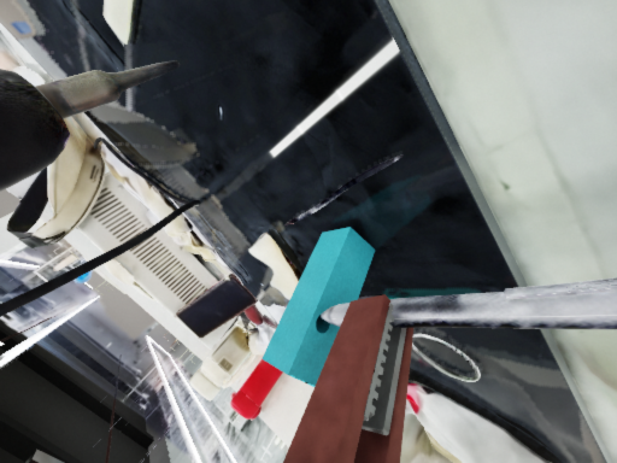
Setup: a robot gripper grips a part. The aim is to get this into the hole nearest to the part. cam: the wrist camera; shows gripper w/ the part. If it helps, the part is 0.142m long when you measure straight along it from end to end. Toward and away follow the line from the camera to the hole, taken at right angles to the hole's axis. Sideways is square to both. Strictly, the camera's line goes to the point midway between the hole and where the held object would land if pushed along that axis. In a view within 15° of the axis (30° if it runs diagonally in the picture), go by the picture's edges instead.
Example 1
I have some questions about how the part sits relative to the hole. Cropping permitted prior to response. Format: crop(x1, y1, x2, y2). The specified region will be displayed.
crop(270, 240, 400, 370)
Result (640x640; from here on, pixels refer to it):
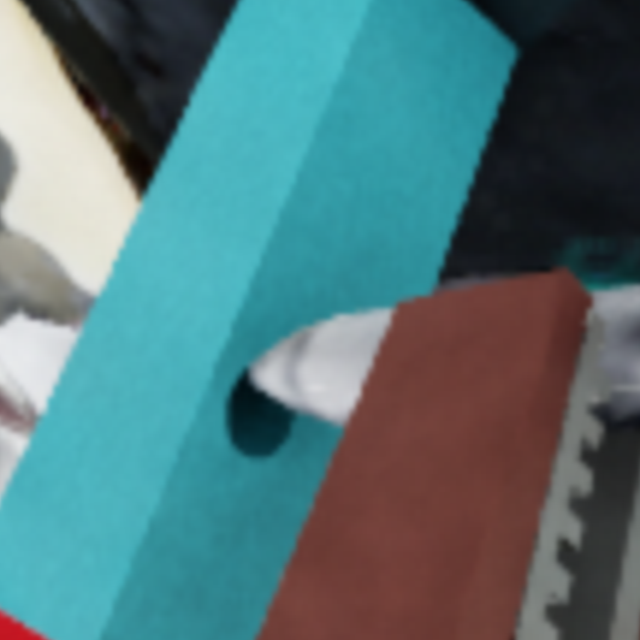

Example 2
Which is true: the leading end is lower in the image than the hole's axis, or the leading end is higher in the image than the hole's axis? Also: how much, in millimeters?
3.4 mm higher

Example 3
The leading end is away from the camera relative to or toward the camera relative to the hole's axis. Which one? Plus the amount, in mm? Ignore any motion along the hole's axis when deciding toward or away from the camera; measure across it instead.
4.4 mm toward

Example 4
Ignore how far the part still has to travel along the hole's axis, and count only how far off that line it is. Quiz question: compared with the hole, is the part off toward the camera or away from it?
Toward it

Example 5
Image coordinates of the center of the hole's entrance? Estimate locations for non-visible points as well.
[262, 407]

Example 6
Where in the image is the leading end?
[254, 373]

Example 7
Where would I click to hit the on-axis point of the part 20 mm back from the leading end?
[377, 367]

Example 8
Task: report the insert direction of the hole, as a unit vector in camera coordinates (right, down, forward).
[-0.58, 0.13, 0.80]

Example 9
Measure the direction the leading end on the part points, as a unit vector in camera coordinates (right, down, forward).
[-0.58, 0.28, 0.77]

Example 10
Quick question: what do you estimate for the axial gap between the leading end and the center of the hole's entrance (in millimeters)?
2.7

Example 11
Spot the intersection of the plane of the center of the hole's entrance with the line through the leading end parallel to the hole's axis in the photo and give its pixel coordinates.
[240, 370]

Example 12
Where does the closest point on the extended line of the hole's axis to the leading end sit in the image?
[277, 411]
